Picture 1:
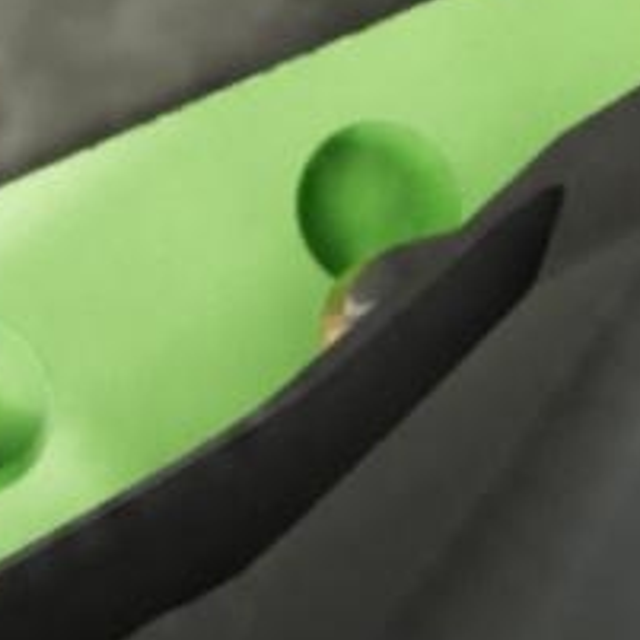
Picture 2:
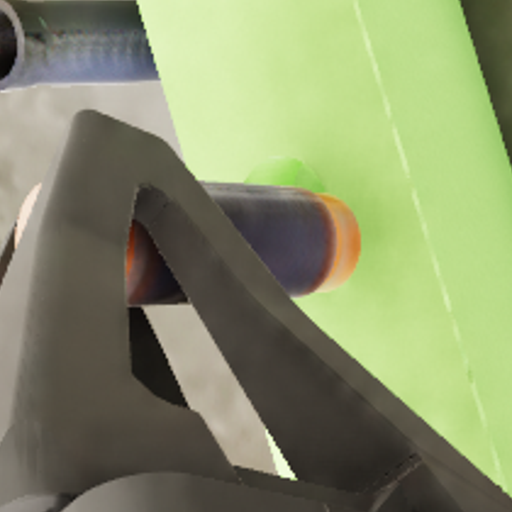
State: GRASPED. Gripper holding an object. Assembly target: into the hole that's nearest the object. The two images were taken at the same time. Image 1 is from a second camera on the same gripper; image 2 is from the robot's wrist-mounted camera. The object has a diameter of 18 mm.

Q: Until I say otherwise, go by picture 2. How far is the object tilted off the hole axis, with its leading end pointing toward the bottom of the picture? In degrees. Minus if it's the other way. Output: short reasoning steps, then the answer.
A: Leading end at [322, 242]
30 mm back along its center line: [198, 241]
If it were straight, that would be at [206, 273]
The difference has a component of 32.2 px toward the top of the picture
At about 6.82 px/mm, that's 32.2 / 6.82 = 4.7 mm
Its tail end leans asin(4.7 / 30) = 9° that way, so its leading end points toward the bottom of the picture
Answer: 9
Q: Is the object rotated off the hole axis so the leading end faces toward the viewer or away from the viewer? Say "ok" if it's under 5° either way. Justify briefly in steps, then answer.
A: If it were straight, the object would be seen about 35° from end-on
It's seen about 37° from end-on
Its tail end leans 37 - 35 = 2° away from the viewer, so its leading end points toward the viewer
Answer: ok
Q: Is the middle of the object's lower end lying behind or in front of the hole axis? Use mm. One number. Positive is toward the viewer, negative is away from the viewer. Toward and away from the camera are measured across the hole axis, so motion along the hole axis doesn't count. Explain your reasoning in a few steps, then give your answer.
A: Picture 2: leading end at [322, 242], hole at [283, 211]
Picture 1: leading end at [390, 333], hole at [380, 206]
Let g be the gap along the axis, d the offset away from picture 2's camera, and s the offset downward in picture 2
s ≈ 6.8 mm
In picture 2 it looks -5.2 mm out along the axis: 0.6 g + 0.8 d - 0.02 s = -5.2
In picture 1 it looks 13.3 mm across the axis (down is positive): -0.99 d + 0.14 s = 13.3
Solving: g = 8.2 mm, d = -12.5 mm
Answer: 12.5
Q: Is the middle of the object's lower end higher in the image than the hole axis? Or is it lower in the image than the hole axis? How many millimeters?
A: Lower, 6.8 mm
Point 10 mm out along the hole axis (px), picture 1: [409, 199]
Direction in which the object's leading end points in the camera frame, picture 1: [-0.46, 0.25, 0.85]
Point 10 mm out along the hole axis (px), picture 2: [249, 218]
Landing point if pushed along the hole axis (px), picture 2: [349, 235]
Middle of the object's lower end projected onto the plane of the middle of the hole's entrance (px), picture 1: [367, 331]
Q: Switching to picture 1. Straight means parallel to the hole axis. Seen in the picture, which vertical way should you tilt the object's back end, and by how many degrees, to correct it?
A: Down, 4°
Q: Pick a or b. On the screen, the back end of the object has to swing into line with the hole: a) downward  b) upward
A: a
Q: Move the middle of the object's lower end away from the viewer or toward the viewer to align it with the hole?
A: Away
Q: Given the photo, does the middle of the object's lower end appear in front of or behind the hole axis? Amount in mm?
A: In front, 2.6 mm
